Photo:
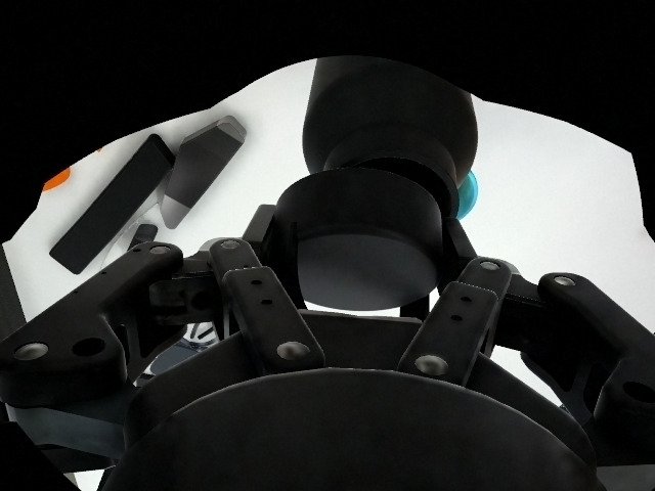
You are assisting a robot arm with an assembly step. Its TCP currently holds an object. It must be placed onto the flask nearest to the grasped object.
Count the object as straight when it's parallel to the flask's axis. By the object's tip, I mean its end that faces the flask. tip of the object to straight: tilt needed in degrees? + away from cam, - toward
+13°

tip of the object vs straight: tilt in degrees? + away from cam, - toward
-13°

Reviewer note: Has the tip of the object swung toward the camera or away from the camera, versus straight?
The tip has swung 13° toward the camera.

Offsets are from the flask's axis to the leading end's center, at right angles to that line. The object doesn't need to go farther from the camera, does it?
Yes, it does.

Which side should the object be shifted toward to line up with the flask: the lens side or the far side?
the far side

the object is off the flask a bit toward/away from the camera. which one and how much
toward, 1 mm

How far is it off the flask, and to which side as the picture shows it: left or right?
11 mm to the left
